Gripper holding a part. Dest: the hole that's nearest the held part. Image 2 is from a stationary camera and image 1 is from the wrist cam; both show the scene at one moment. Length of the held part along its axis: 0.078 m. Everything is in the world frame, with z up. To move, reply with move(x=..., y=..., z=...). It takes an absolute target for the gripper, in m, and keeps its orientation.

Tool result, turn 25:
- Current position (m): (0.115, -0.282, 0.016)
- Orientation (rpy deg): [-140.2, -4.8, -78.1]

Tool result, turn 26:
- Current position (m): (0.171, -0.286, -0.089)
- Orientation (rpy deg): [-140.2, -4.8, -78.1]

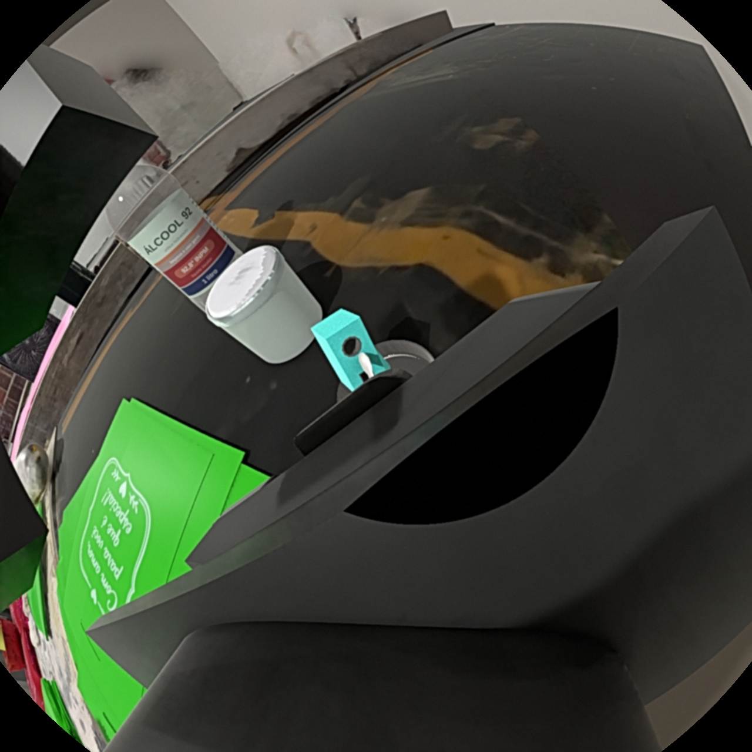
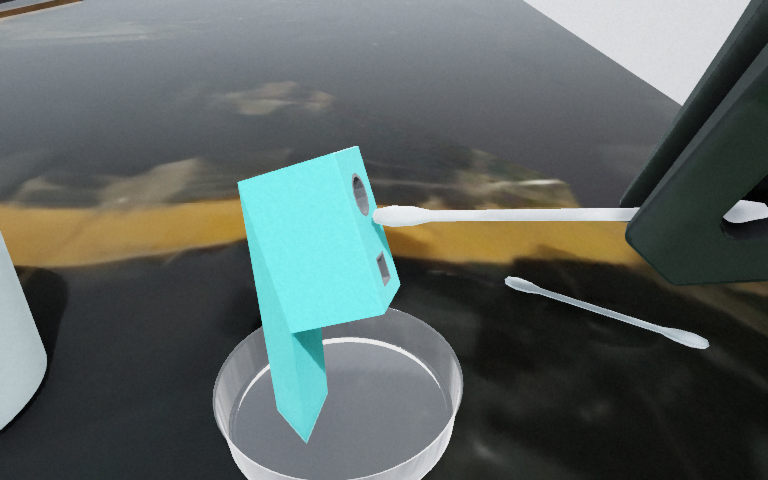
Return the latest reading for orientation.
[-140.2, -4.8, -78.1]
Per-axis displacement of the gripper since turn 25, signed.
(0.056, -0.004, -0.105)
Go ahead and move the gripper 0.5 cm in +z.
move(x=0.171, y=-0.286, z=-0.084)
